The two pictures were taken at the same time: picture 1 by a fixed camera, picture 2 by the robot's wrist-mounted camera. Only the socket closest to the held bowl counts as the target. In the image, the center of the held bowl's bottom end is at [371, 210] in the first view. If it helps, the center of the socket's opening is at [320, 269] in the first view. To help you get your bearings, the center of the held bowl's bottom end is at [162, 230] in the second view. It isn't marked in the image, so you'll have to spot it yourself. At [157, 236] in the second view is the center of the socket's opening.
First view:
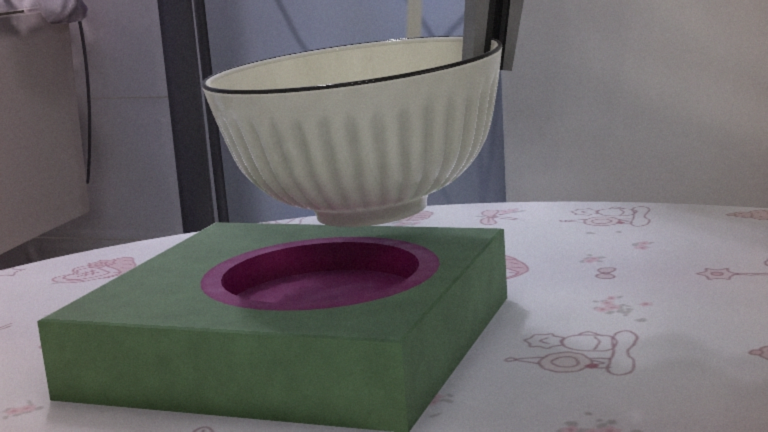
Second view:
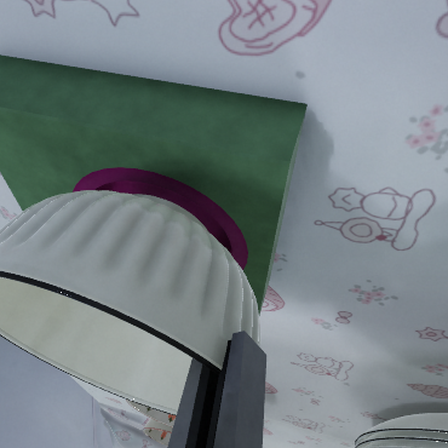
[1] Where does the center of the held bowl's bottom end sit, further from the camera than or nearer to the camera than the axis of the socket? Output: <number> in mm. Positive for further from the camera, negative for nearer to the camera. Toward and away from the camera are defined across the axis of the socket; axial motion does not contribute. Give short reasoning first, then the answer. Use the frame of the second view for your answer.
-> The second view: leading end at [162, 230], socket at [157, 236]
The first view: leading end at [371, 210], socket at [320, 269]
Let g be the gap along the axis, d the offset away from the second view's camera, and s the offset to the right in the second view
s ≈ 1.0 mm
In the second view it looks -3.0 mm out along the axis: 0.85 g + 0.52 d = -3.0
In the first view it looks 22.5 mm out along the axis: 0.96 g - 0.21 d - 0.2 s = 22.5
Solving: g = 16.5 mm, d = -32.7 mm
Answer: -32.7
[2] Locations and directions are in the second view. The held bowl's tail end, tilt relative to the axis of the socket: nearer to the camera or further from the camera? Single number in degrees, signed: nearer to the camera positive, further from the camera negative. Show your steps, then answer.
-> Leading end at [162, 230]
50 mm back along its center line: [114, 332]
If it were straight, that would be at [118, 332]
The difference has a component of 1.9 px further from the camera
At about 0.82 px/mm, that's 1.9 / 0.82 = 2.3 mm
Its tail end leans asin(2.3 / 50) = 3° that way, so its leading end points nearer to the camera
Answer: -3
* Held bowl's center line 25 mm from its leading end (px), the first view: [363, 151]
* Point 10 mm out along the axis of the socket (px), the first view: [318, 245]
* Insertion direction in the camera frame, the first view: [0.08, 0.97, 0.25]
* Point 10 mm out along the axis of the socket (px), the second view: [150, 251]
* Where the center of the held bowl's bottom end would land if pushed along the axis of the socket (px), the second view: [174, 201]
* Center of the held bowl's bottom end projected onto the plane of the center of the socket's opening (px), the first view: [374, 248]
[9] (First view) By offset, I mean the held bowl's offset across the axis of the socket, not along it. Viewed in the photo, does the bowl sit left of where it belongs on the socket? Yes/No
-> No
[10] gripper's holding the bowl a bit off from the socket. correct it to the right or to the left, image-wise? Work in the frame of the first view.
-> to the left
